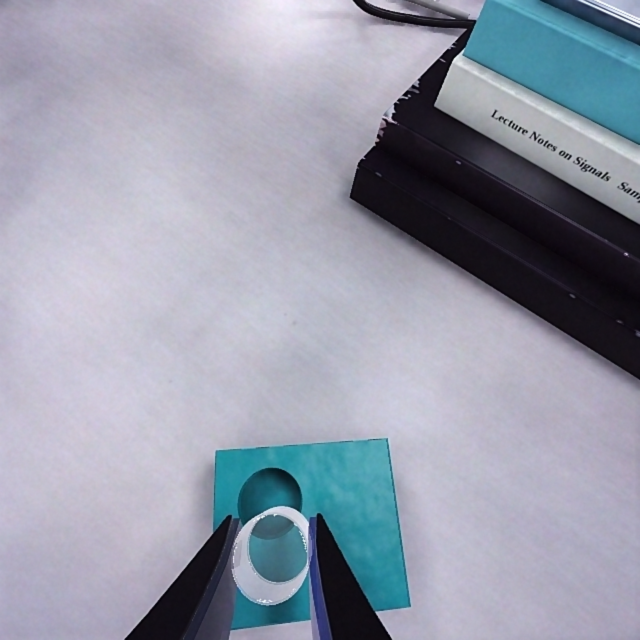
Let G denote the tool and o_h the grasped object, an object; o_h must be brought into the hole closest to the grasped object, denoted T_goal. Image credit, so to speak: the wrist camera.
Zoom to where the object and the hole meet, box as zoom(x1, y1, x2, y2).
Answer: zoom(120, 390, 370, 640)
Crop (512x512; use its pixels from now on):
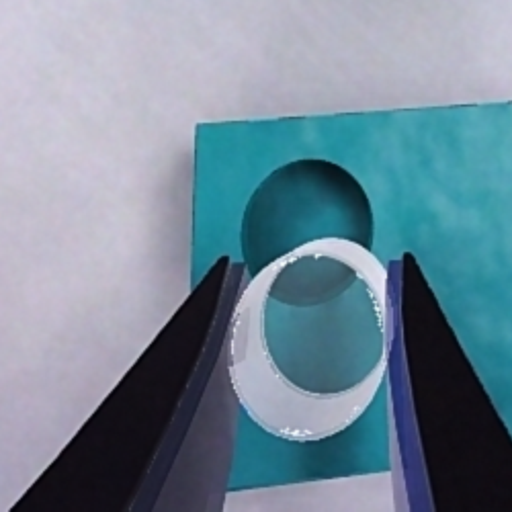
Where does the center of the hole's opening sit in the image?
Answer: (307, 230)
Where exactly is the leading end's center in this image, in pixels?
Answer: (328, 315)
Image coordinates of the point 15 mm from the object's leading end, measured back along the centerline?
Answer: (317, 329)
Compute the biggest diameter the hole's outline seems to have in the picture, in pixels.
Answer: 149
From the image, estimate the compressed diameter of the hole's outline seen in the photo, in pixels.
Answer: 131
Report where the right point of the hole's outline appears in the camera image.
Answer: (373, 229)
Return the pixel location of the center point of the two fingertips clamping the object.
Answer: (320, 287)
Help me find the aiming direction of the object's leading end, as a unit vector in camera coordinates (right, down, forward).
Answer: [0.00, 0.44, 0.90]
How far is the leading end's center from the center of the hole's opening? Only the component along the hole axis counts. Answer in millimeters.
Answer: Hard to tell when looking along the axis: about 3 to 18 mm. A side view would settle it.
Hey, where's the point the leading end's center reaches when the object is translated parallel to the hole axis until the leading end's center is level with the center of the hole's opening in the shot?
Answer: (328, 305)
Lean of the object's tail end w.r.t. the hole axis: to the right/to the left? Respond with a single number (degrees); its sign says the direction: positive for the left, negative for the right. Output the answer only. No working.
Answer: 5
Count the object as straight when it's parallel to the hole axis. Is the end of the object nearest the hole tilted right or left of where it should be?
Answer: right
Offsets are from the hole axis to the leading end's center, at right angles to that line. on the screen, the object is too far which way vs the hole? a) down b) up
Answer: a
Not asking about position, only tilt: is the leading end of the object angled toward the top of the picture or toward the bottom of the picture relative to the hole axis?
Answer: Down
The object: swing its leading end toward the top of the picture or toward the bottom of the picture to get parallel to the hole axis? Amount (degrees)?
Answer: 3 degrees up
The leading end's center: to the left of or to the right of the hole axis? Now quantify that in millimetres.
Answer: 3.9 mm right
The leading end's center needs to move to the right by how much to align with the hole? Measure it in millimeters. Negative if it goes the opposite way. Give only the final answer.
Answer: -3.9
